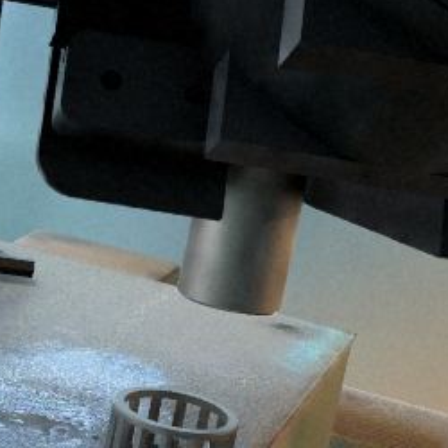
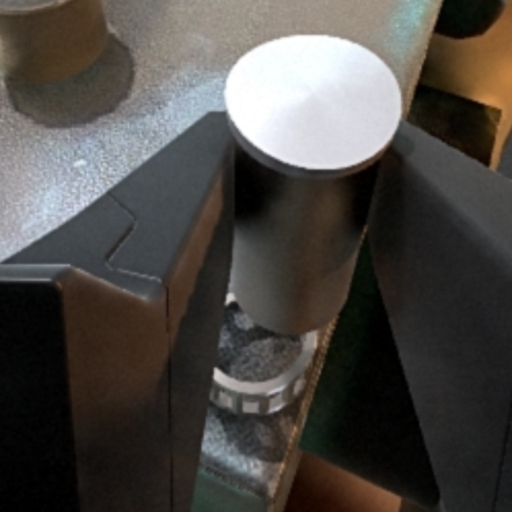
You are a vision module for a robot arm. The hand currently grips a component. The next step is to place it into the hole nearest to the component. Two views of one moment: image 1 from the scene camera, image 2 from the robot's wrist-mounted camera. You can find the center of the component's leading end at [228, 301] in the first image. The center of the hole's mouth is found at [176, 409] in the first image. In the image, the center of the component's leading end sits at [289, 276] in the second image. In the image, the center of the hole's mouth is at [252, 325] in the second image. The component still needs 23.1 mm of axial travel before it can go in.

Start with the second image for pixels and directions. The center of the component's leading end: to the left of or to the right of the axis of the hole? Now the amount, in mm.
5.6 mm right
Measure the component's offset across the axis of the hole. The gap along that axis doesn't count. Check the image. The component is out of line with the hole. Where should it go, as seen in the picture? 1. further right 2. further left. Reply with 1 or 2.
2
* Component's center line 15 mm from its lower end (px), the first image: [243, 224]
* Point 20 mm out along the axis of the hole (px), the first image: [195, 310]
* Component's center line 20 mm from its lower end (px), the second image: [297, 209]
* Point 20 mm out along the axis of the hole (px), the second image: [255, 280]
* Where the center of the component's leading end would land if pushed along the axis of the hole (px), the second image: [282, 329]
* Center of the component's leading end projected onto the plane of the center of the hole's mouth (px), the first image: [205, 414]
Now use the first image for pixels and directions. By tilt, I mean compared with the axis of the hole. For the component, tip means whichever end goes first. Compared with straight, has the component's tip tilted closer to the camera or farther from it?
Closer to the camera.
